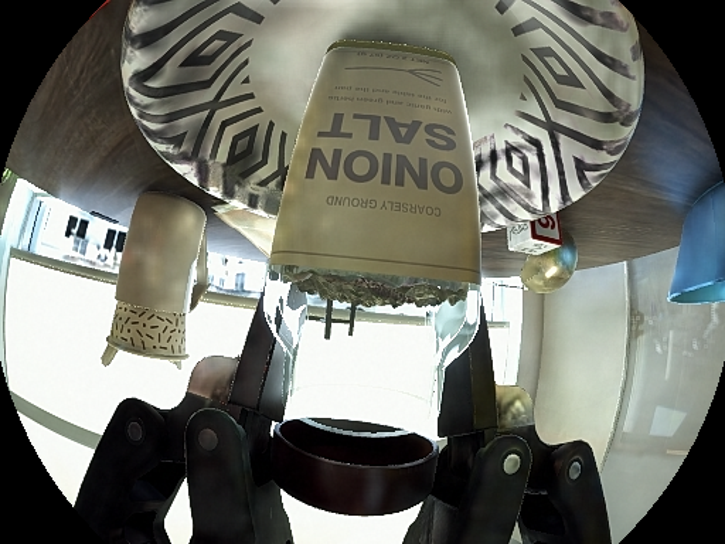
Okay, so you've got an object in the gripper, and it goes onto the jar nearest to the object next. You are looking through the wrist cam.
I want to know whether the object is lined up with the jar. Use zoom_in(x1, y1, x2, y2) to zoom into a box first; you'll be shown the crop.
zoom_in(230, 284, 490, 544)
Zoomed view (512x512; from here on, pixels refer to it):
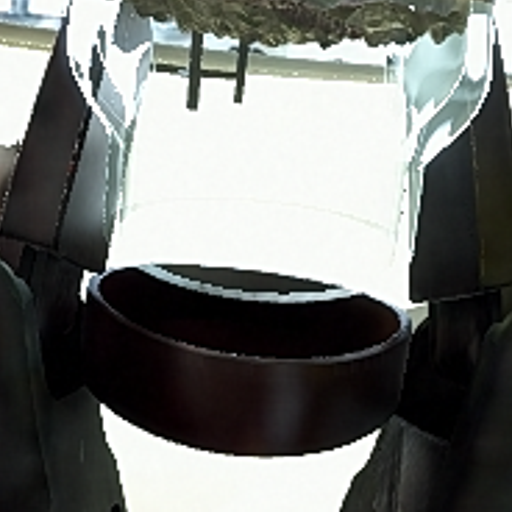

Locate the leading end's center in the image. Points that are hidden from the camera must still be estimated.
[250, 301]

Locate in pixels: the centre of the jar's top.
[258, 236]

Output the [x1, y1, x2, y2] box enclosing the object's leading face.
[86, 261, 412, 363]

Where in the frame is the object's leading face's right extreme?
[407, 312]

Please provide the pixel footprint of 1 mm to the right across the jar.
8.0

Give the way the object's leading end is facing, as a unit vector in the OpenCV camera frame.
[0.13, -0.93, 0.34]

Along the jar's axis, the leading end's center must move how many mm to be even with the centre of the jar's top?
11.1 mm

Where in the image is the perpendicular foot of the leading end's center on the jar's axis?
[250, 311]

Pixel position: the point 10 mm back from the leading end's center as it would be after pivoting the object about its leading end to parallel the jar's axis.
[244, 359]

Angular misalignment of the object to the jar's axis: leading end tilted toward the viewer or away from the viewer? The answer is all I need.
away

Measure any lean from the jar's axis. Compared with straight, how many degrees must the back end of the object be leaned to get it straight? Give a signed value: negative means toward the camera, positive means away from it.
+10°

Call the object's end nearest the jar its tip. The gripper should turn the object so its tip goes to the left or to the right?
So the tip goes to the left.

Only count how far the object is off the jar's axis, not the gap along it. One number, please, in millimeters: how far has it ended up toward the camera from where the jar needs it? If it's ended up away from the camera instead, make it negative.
-3.0 mm

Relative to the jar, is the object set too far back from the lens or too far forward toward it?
Too far back from the lens, 3.0 mm.
